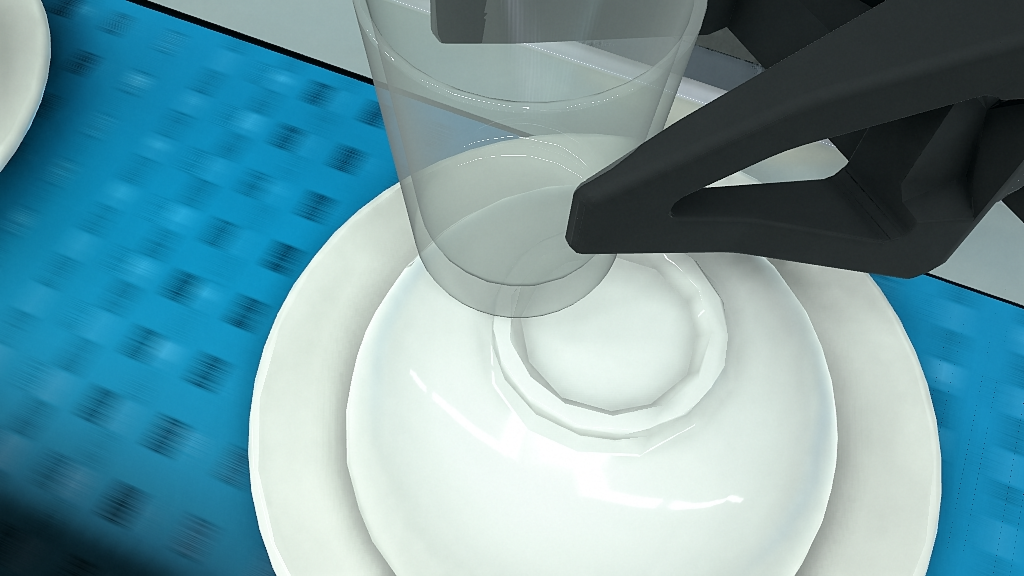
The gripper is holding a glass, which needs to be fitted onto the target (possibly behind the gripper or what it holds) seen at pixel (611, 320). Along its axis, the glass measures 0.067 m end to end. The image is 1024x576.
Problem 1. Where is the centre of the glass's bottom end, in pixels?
(517, 233)
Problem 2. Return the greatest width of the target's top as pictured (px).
238 px
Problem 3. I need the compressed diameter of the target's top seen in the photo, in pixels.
209 px
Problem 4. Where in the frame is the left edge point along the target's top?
(492, 304)
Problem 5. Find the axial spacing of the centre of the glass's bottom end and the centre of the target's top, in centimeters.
0.27 cm
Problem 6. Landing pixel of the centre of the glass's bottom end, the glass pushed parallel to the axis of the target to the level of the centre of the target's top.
(517, 240)
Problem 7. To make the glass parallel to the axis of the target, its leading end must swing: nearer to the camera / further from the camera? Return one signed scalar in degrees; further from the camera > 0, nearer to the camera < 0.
-1
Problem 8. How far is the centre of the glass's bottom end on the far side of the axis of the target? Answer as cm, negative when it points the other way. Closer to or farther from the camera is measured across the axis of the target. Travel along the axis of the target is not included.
1.53
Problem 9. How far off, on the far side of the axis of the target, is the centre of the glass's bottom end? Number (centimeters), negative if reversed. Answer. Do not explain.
1.53
